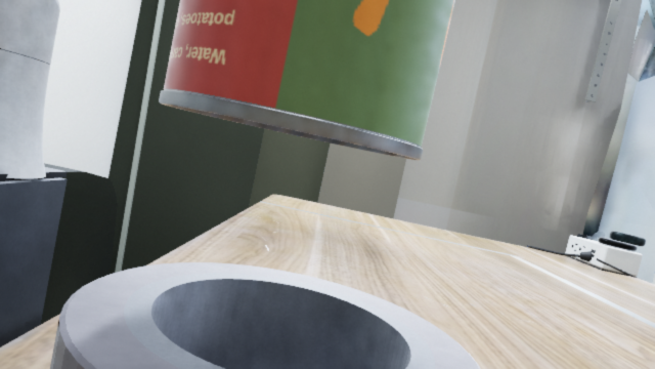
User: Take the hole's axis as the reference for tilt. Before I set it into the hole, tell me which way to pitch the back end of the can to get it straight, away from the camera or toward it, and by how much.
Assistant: Away from the camera by 2°
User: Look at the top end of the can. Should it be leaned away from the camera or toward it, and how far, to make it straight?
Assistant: Away from the camera, 2 degrees
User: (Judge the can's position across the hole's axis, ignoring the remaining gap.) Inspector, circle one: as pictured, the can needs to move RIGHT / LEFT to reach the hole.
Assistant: Right
